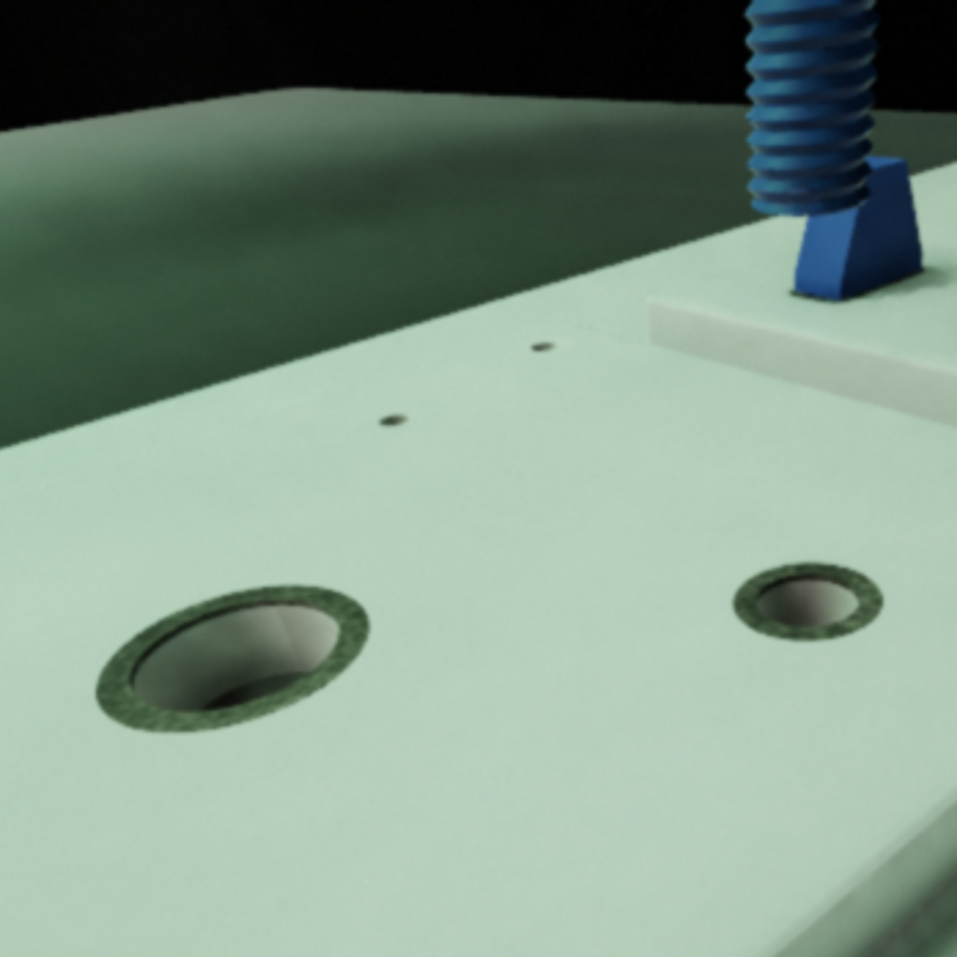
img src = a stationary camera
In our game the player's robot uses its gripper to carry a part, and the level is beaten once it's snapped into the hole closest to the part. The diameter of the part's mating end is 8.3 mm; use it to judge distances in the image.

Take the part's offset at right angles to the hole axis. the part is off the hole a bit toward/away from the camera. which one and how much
away, 2.4 mm
